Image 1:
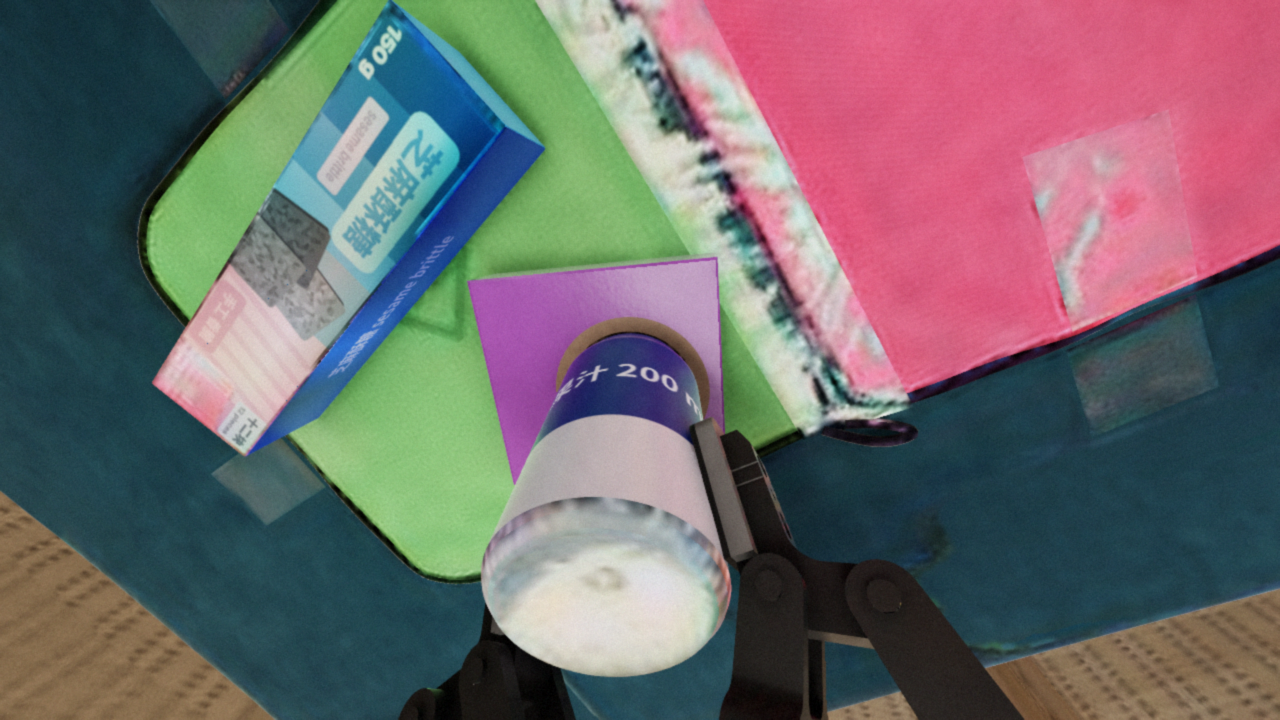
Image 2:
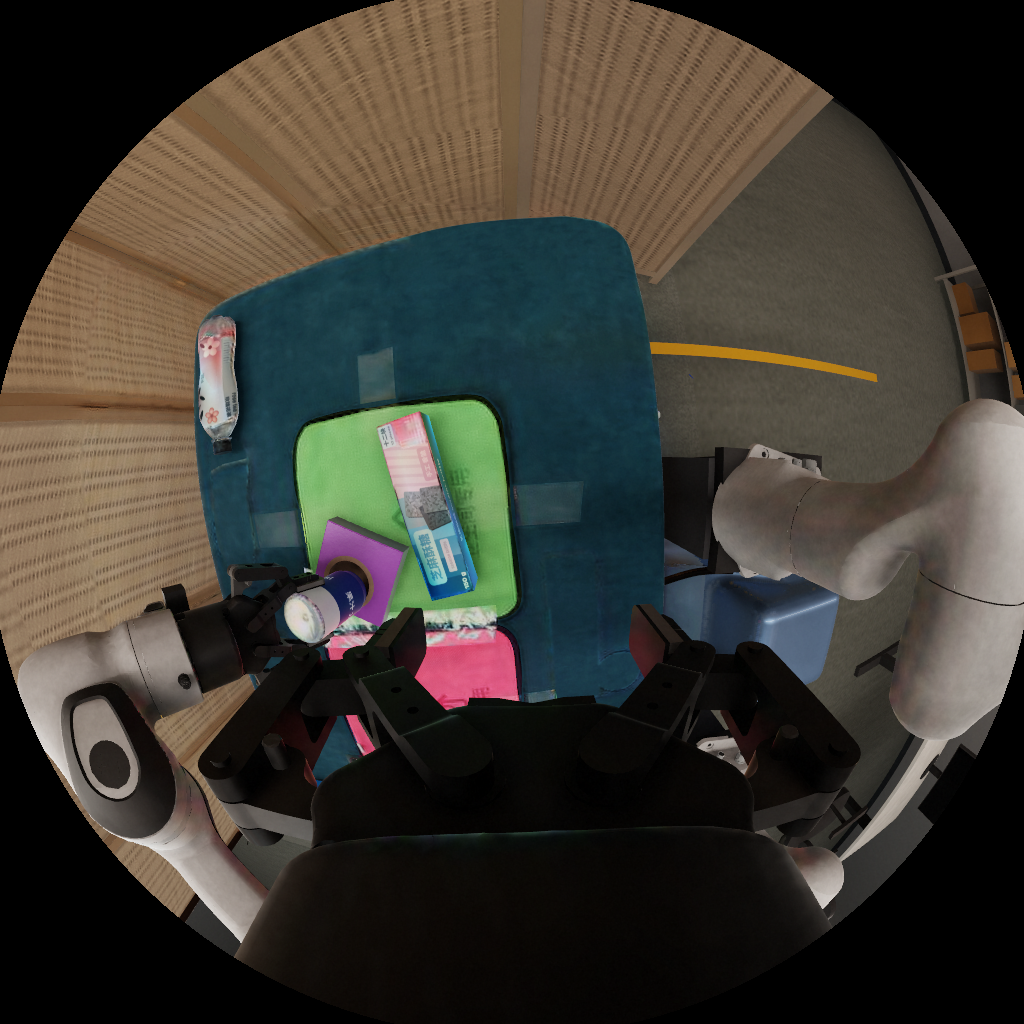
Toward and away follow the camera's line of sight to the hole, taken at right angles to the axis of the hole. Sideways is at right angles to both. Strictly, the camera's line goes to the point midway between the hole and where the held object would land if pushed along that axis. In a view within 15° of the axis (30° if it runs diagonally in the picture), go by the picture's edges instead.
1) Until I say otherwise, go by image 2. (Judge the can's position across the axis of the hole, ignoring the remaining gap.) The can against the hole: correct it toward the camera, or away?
away
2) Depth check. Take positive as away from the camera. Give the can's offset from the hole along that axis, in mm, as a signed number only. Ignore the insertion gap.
-2
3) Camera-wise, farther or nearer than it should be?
Nearer
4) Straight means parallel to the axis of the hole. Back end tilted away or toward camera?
away
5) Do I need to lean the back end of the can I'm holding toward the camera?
Yes.
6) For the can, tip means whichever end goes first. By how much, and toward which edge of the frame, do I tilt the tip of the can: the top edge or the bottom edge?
5° toward the top edge
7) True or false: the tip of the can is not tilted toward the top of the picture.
True
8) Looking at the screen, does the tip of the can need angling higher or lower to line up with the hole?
Higher
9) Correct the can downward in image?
No
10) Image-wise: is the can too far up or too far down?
Too far down
